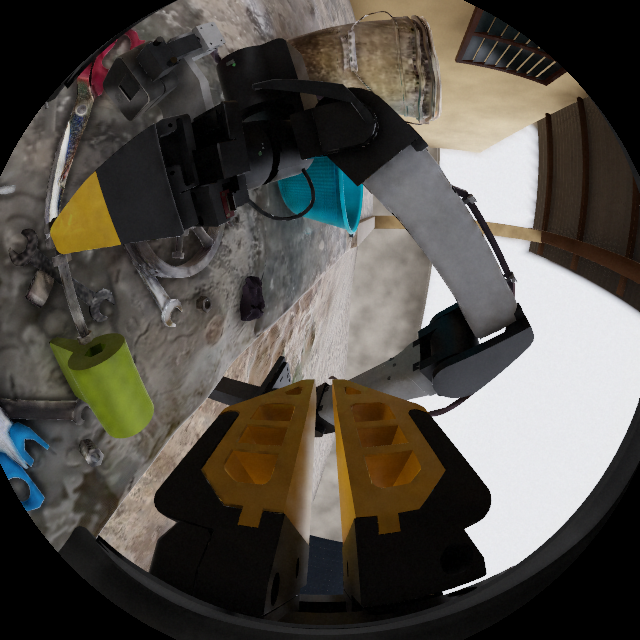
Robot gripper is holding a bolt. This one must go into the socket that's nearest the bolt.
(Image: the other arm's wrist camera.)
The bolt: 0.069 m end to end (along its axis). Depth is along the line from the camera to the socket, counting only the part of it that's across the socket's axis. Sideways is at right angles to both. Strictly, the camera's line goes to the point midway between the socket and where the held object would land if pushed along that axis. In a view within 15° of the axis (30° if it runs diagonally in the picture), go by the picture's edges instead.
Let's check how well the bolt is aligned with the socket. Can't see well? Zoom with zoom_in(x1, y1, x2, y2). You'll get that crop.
zoom_in(30, 280, 130, 380)
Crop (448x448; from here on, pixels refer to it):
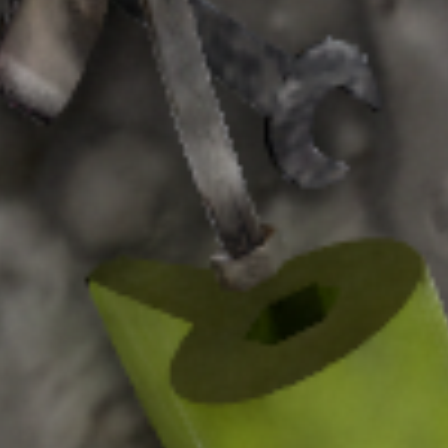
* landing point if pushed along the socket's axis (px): [271, 313]
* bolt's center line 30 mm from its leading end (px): [176, 45]
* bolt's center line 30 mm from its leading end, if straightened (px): [181, 43]
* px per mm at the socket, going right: 7.0
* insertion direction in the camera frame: [-0.01, 0.90, 0.43]
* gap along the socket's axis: 6 mm
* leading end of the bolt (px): [254, 271]
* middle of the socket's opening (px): [292, 313]
